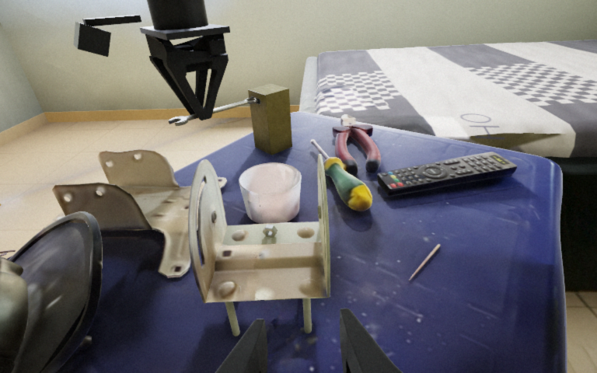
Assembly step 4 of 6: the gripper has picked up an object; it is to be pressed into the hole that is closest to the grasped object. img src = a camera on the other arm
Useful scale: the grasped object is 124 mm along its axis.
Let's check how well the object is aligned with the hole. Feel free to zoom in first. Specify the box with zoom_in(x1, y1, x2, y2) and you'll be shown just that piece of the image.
zoom_in(180, 60, 280, 160)
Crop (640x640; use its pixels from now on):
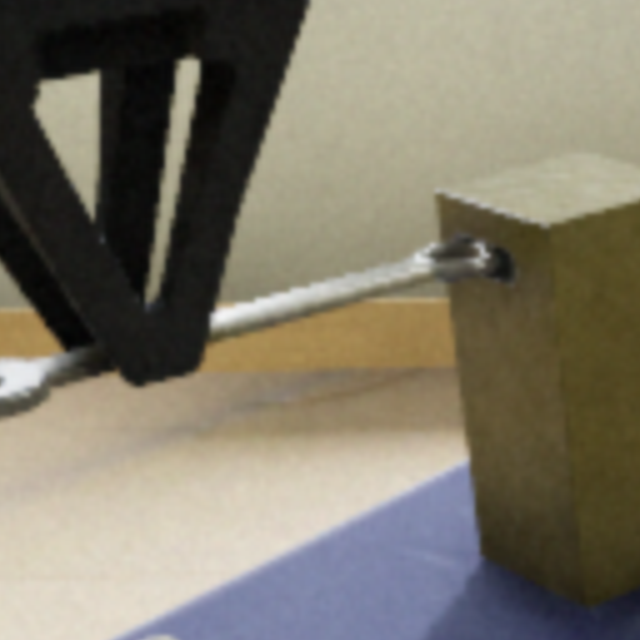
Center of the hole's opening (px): x=484, y=259
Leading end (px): x=490, y=250
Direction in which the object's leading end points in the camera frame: [0.76, -0.37, 0.53]
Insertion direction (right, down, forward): [0.75, -0.38, 0.55]
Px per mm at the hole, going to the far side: 2.4
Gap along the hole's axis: 0.6 mm
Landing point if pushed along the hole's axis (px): x=492, y=250
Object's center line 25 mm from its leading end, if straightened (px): x=392, y=278

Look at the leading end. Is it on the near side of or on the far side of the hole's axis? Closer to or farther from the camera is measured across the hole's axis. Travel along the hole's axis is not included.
Near side
